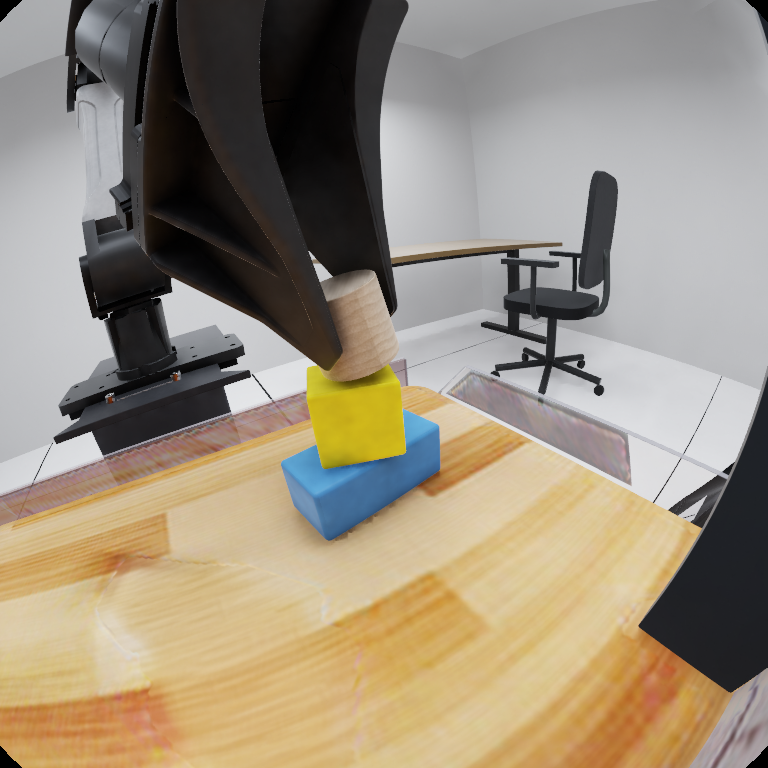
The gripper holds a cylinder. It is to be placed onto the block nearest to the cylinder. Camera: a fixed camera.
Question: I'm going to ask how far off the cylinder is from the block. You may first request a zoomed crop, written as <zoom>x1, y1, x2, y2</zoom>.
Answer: <zoom>220, 220, 440, 440</zoom>
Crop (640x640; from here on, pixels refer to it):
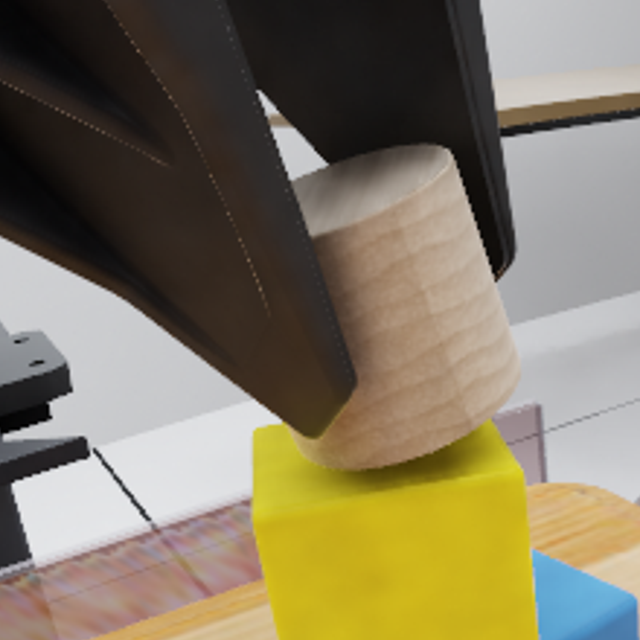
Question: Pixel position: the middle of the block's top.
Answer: x=374, y=444
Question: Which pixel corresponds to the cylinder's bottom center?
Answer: x=407, y=400
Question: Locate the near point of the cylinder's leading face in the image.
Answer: x=421, y=457
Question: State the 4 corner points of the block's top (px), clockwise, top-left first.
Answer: x=249, y=425, x=475, y=387, x=526, y=468, x=249, y=516
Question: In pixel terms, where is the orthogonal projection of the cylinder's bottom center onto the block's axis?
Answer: x=369, y=406
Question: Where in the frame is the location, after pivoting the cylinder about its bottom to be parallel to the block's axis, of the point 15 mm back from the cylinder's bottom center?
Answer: x=392, y=287
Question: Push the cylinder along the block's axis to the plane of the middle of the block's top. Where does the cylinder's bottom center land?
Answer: x=412, y=439
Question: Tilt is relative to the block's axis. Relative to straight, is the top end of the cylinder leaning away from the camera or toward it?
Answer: It leans 6.4 degrees toward the camera.
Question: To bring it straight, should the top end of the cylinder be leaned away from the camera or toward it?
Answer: Lean it 6.4 degrees away from the camera.
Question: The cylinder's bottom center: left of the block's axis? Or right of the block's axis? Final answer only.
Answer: right
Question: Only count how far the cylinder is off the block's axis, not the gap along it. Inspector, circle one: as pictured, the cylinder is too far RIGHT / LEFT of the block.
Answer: Right
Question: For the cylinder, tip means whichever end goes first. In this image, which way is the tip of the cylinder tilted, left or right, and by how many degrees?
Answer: Right, 12.5 degrees
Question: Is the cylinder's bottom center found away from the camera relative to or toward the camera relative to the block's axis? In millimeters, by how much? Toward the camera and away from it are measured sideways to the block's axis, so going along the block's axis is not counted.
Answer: 0 mm
